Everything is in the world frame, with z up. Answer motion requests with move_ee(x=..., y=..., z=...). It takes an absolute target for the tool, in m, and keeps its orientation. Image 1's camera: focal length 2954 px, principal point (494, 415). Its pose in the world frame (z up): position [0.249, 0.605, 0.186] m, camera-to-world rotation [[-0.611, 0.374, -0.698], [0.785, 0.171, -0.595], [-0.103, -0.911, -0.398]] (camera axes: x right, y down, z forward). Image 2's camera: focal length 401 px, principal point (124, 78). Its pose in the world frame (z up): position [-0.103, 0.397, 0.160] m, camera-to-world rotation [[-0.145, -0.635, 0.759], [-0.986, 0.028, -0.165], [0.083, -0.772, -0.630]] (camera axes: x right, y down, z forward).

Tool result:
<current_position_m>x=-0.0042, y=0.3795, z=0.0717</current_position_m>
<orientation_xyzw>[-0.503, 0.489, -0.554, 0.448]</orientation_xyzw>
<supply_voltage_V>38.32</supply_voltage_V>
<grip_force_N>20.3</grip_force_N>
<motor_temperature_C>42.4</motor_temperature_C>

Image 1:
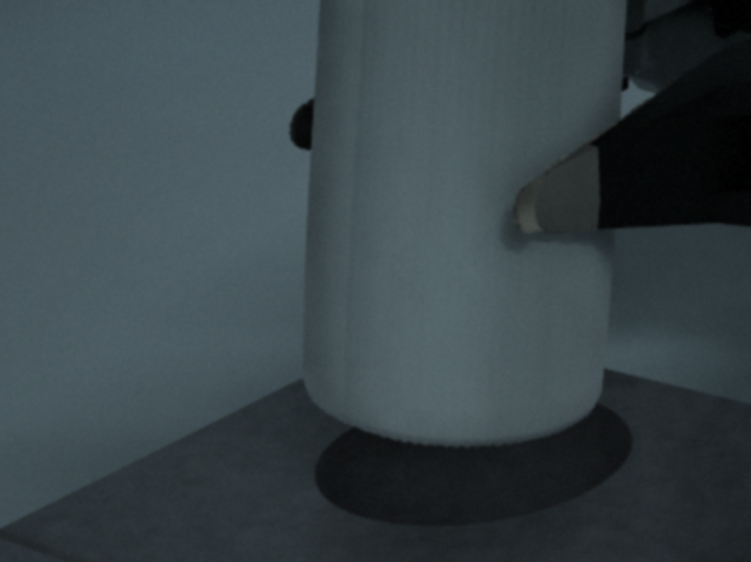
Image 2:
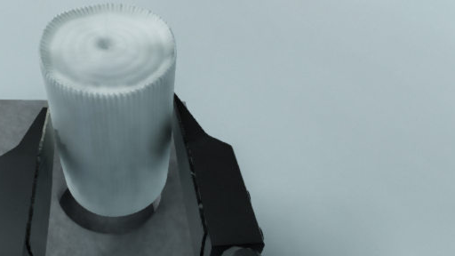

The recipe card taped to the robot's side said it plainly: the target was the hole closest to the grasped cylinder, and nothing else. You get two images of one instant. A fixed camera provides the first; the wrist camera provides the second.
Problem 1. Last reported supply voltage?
38.32 V
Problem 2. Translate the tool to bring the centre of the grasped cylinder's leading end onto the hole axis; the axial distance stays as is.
move_ee(x=-0.0043, y=0.3817, z=0.0717)
